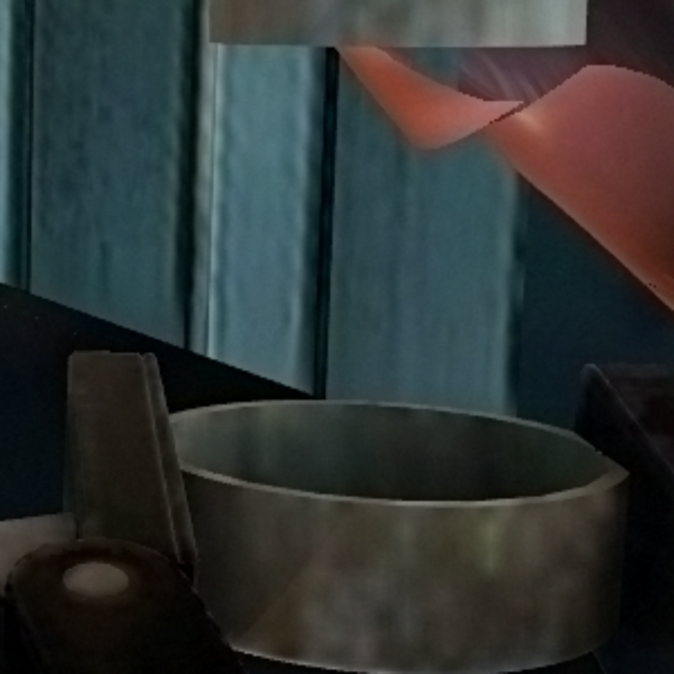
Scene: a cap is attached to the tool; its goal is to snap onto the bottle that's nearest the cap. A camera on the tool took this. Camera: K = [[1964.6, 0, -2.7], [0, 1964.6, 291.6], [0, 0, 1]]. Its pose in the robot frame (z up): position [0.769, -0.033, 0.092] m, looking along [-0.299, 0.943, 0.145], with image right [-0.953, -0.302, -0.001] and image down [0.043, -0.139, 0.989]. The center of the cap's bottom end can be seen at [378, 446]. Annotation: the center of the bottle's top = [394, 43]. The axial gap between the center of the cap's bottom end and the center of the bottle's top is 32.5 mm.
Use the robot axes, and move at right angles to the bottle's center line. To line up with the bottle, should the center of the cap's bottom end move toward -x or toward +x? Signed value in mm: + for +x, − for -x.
-4.9

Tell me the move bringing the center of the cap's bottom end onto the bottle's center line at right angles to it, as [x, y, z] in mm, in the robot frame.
[-4.9, 8.3, 0.0]

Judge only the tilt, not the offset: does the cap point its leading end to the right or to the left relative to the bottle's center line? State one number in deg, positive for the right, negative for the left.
1

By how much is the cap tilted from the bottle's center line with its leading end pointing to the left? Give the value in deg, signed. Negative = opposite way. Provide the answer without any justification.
-1

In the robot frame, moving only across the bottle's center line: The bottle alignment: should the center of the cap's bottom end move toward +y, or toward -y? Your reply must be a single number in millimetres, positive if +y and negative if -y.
8.3

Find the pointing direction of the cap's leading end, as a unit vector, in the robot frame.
[-0.02, 0.00, -1.00]

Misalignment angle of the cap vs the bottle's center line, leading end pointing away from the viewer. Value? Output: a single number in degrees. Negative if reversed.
1
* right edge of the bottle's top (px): [586, 43]
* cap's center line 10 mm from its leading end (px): [372, 565]
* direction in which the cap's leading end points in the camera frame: [0.02, -0.99, -0.14]
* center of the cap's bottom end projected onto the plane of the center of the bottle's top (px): [390, 45]
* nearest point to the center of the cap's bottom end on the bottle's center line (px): [382, 422]
